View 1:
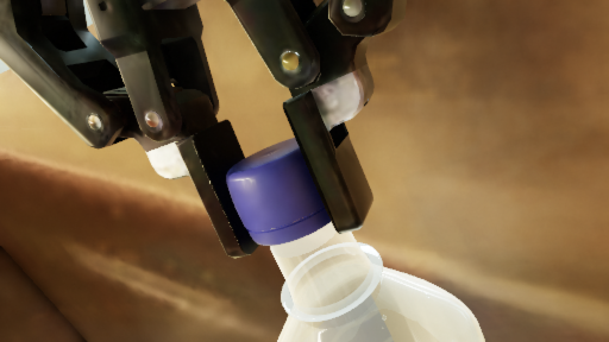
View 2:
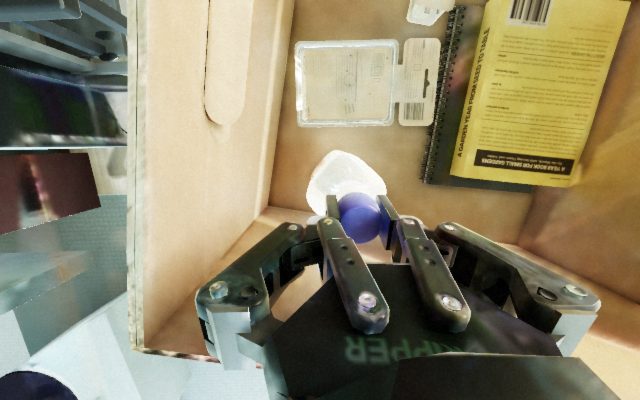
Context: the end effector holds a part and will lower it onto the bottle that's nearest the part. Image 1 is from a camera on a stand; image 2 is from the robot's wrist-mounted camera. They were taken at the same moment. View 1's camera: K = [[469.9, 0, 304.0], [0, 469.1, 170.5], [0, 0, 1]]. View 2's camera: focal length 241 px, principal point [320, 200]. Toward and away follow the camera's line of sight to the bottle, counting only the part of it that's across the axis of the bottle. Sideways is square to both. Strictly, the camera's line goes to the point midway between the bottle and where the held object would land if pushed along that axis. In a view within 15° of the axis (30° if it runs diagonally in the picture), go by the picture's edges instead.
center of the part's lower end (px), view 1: [299, 220]
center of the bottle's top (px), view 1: [305, 230]
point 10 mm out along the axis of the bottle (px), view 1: [291, 203]
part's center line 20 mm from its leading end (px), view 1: [272, 158]
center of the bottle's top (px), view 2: [353, 207]
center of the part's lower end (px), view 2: [355, 210]
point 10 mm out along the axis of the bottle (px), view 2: [355, 211]
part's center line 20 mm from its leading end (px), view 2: [359, 224]
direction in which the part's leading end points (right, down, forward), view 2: [-0.01, -0.38, 0.92]
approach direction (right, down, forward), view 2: [0.00, -0.22, 0.97]
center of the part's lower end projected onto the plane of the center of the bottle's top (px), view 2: [354, 209]
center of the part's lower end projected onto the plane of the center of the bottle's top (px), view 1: [304, 228]
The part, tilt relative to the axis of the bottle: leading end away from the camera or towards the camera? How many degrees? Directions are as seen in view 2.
towards, 9 deg
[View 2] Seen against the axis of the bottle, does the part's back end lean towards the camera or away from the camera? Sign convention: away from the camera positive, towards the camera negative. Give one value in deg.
9
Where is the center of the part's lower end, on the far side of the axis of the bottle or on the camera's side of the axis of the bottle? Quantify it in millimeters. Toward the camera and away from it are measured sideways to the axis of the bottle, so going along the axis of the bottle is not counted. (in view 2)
far side, 2 mm
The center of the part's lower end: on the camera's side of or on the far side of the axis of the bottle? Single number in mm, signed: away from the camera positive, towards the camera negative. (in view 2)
2
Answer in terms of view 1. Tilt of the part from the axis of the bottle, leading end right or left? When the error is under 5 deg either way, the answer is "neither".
neither
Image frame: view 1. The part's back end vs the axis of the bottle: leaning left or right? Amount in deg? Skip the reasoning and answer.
right, 4 deg
